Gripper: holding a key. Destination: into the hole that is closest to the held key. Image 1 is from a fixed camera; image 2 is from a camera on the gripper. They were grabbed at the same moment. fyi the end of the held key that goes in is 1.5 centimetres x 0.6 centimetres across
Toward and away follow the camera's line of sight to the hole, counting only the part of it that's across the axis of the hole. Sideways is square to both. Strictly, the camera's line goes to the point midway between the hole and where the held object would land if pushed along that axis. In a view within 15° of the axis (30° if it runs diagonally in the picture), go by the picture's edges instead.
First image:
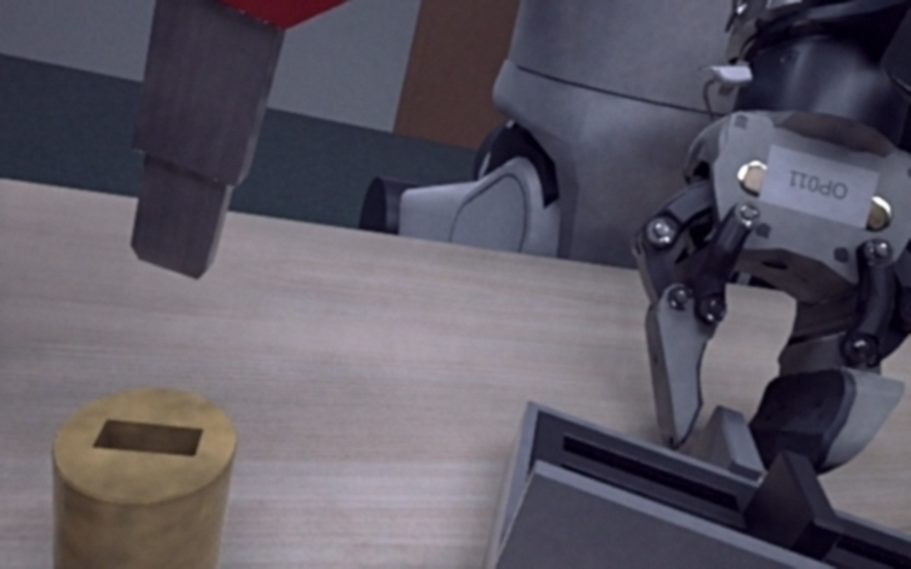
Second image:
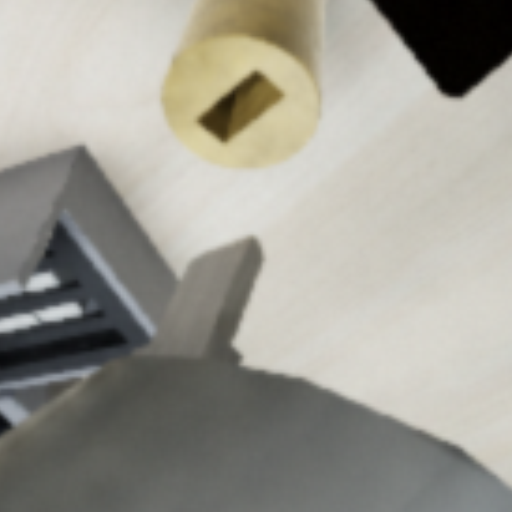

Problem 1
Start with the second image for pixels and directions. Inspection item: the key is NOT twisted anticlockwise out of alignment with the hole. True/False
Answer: True
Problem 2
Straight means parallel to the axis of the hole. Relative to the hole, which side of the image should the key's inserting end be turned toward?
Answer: Left
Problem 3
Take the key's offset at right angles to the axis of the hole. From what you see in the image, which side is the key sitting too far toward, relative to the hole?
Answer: The right
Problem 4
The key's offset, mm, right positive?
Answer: 3.1 mm
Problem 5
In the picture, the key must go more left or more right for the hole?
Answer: More left
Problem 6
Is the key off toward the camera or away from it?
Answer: away
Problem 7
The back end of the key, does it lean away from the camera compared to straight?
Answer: Yes
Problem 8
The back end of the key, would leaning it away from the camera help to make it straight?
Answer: No
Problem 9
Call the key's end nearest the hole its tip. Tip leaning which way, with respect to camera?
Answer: Toward the camera.
